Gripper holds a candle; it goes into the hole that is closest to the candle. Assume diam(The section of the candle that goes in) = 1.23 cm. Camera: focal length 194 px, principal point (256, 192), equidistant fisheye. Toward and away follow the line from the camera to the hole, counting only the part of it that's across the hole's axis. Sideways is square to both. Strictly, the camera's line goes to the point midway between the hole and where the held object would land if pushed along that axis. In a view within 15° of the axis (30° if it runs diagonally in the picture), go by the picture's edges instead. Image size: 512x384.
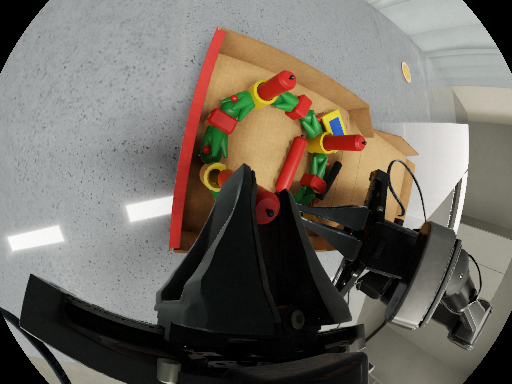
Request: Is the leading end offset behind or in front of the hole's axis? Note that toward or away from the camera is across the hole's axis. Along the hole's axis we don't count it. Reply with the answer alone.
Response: behind
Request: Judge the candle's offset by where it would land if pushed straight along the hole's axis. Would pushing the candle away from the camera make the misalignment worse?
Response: Yes
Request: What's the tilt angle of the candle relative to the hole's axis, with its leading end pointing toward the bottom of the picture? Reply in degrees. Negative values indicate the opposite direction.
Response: -4
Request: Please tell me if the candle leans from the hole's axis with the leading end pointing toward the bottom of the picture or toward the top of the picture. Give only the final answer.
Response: up
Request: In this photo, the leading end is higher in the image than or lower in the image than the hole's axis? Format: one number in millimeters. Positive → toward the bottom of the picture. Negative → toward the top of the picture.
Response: -2.7
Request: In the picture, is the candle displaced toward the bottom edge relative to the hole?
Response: No
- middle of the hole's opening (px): (218, 177)
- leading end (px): (224, 176)
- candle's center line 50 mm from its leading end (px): (245, 193)
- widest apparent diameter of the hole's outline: 23 px
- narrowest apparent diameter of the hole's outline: 22 px
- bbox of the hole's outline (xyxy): [207, 166, 229, 188]
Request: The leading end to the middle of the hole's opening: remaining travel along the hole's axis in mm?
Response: Unclear from nearly end-on: about 0 to 14 mm. A look from the side would help.
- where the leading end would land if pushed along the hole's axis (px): (224, 176)
